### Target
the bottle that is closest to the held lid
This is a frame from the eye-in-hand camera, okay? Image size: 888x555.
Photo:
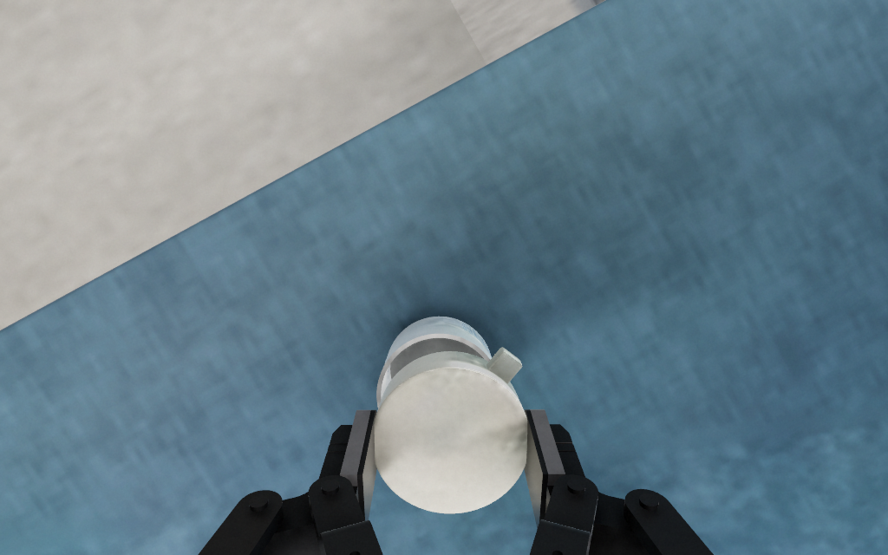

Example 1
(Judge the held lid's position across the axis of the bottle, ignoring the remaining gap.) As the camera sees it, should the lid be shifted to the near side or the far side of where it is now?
the near side
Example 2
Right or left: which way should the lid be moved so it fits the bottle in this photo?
left
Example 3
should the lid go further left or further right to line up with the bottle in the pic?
further left
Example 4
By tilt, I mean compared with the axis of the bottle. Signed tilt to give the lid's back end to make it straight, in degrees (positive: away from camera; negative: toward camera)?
-8°
